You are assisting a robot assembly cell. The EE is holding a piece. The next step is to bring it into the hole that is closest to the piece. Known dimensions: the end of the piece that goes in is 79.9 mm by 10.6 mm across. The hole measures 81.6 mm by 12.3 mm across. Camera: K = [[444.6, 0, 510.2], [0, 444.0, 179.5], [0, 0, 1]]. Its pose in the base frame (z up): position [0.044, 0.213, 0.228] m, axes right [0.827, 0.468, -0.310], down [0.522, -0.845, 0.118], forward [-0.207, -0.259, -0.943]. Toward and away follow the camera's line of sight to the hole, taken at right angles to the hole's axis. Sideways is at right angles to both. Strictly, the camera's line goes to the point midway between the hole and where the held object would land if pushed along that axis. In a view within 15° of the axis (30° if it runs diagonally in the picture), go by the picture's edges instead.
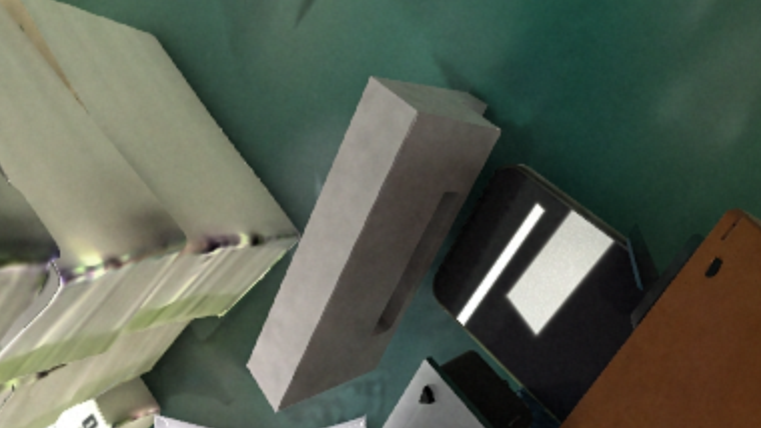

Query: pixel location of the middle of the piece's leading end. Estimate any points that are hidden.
(467, 225)
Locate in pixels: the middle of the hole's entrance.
(415, 266)
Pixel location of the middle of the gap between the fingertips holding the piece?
(594, 330)
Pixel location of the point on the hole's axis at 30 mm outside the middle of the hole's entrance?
(458, 310)
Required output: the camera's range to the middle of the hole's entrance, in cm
21.1 cm
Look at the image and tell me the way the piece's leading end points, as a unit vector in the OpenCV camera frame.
[-0.73, -0.56, 0.40]
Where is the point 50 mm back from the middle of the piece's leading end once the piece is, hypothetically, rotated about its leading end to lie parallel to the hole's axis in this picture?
(546, 293)
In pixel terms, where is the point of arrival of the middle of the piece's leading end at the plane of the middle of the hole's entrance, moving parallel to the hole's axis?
(463, 221)
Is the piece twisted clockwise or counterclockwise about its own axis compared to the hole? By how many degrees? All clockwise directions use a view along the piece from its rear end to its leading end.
Clockwise, 1°
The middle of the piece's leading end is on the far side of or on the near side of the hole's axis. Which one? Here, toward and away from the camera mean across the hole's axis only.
Far side
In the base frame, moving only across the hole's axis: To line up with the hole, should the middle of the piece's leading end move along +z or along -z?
+z
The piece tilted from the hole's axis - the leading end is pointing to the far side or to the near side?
Near side
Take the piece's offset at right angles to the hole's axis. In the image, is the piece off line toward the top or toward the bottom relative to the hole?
Toward the top
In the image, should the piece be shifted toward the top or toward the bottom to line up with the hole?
Toward the bottom
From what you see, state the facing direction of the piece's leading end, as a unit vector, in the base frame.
[-0.98, 0.03, -0.21]
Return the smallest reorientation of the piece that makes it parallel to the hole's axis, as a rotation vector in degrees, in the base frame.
[0, -3, 1]
